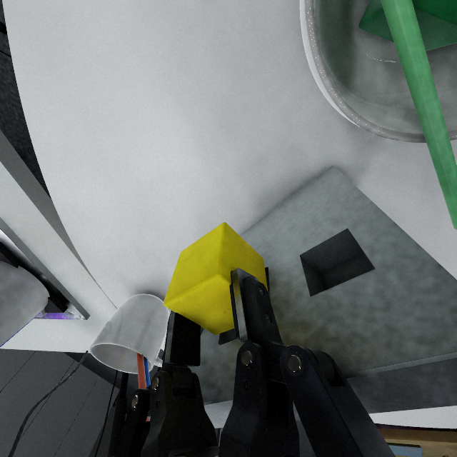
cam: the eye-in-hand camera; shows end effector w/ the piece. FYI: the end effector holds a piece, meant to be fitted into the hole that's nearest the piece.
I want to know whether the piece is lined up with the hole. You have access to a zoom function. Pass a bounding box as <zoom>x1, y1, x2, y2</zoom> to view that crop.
<zoom>160, 210, 330, 380</zoom>
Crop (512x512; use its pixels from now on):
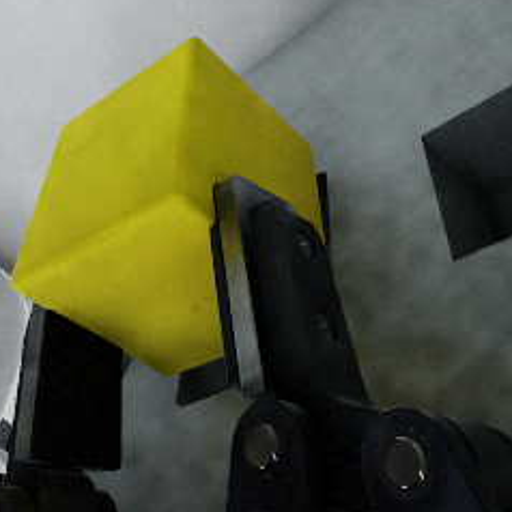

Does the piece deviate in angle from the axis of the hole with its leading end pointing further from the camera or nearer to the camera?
further

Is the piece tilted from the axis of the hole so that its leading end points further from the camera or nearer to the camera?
further

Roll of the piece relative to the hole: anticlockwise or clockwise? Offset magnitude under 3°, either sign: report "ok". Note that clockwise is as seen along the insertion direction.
ok

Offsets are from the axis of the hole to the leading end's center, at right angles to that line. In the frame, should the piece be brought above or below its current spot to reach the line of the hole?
Below
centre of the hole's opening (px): (254, 283)
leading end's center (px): (245, 256)
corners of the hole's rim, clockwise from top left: (201, 242), (326, 168), (337, 346), (174, 411)
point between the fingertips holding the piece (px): (161, 233)
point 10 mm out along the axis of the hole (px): (227, 263)
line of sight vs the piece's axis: 50°
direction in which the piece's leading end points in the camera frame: [0.66, 0.62, 0.43]
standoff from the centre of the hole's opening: 6.8 mm
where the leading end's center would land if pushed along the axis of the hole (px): (263, 270)
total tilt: 8°
